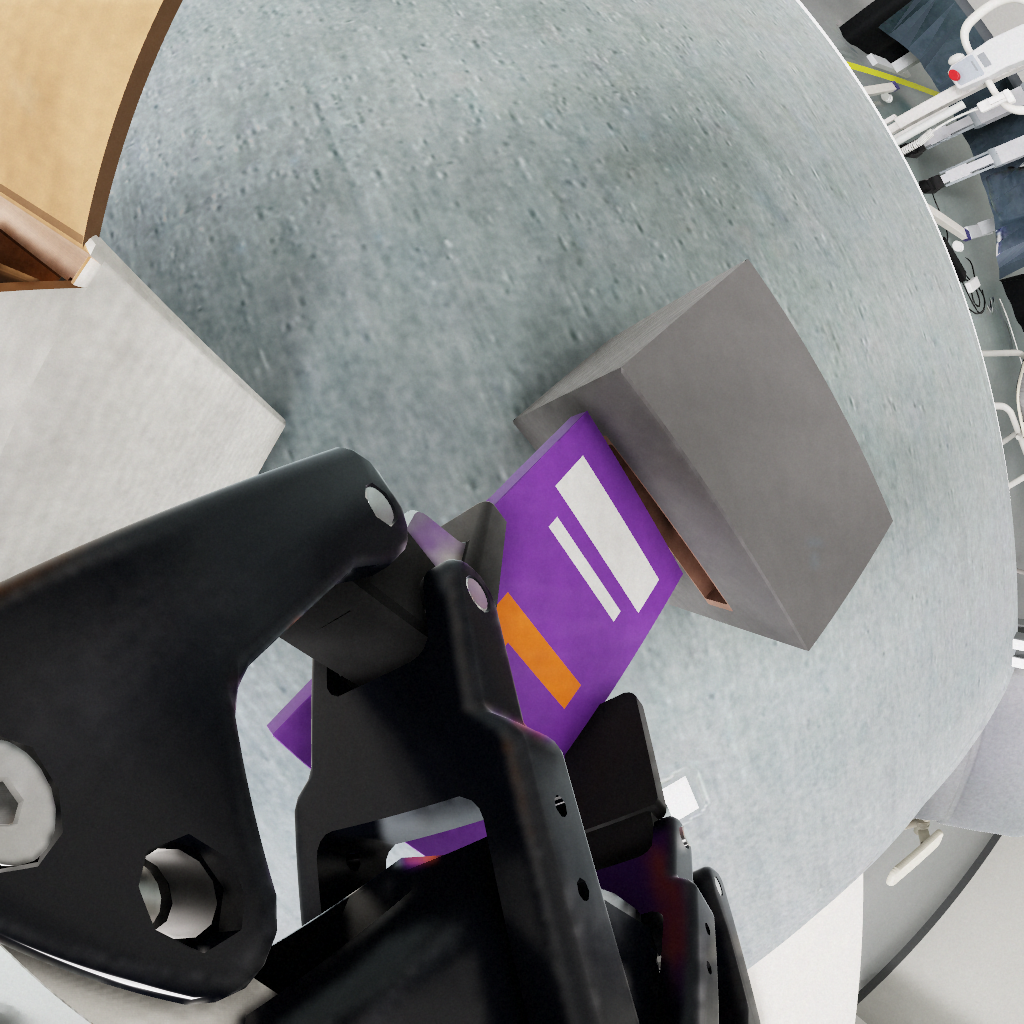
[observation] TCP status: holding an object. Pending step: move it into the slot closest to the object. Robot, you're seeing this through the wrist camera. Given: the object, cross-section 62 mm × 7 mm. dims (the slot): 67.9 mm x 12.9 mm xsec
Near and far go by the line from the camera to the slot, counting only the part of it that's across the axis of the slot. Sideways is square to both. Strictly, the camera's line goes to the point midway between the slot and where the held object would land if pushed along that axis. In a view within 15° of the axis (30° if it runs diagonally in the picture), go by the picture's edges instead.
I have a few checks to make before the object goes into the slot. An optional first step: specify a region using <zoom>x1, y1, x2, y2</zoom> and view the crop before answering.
<zoom>370, 260, 810, 700</zoom>
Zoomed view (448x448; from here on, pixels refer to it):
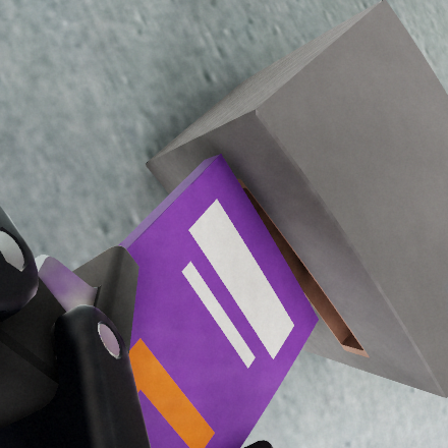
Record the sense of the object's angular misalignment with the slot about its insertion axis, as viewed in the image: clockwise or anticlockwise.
clockwise
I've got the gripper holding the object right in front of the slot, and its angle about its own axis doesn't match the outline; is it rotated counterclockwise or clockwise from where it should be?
It's rotated 7° clockwise from where it should be.
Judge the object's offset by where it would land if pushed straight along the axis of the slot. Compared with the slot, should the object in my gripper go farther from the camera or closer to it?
It should go farther from the camera.
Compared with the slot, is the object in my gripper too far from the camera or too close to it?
It's too close to the camera.
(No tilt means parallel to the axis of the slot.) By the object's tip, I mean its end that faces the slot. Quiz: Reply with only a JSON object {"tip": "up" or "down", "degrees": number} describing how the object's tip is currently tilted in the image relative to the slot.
{"tip": "up", "degrees": 7}
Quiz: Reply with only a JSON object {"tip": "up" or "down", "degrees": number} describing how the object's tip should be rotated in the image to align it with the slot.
{"tip": "down", "degrees": 7}
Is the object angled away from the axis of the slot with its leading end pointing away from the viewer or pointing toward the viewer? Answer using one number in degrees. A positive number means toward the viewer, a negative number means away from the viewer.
-20
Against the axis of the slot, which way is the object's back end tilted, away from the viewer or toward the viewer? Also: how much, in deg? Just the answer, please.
Toward, 20 degrees
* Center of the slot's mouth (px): (300, 274)
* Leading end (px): (266, 243)
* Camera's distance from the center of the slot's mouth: 16.7 cm
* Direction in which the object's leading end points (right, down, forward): [0.58, -0.62, 0.53]
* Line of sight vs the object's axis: 49 degrees
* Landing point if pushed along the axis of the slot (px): (275, 234)
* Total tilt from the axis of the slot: 22 degrees
